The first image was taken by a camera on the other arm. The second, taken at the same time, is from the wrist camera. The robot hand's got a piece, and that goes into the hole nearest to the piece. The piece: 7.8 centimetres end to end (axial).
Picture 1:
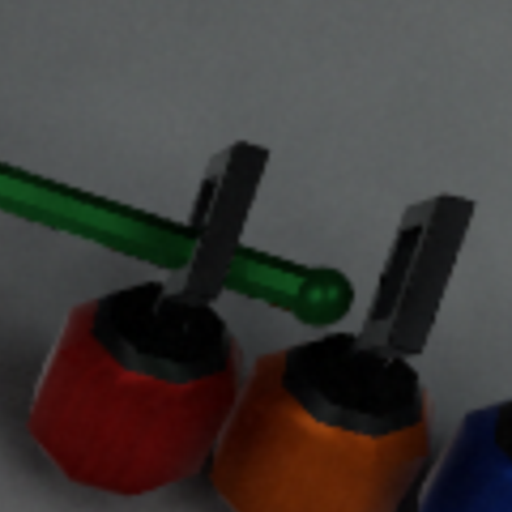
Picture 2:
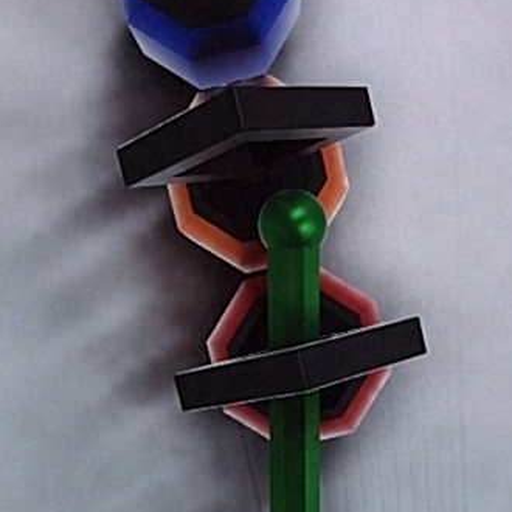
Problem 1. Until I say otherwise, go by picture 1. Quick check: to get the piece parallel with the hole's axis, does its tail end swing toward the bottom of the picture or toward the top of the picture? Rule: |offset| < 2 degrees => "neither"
down
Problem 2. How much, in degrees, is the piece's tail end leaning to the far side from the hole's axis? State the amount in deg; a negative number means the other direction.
13
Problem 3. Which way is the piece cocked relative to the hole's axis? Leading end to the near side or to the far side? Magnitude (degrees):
near side, 13 degrees
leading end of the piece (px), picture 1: [350, 307]
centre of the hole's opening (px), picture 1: [396, 274]
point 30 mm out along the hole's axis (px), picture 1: [52, 184]
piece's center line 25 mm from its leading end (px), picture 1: [75, 212]
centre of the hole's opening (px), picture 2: [250, 156]
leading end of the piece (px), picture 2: [292, 188]
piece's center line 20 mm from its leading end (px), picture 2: [294, 443]
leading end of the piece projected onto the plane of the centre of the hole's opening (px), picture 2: [284, 154]
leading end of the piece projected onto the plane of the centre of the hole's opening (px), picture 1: [381, 315]
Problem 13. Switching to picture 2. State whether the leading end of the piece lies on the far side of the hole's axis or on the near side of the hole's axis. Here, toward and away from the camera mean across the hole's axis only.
far side
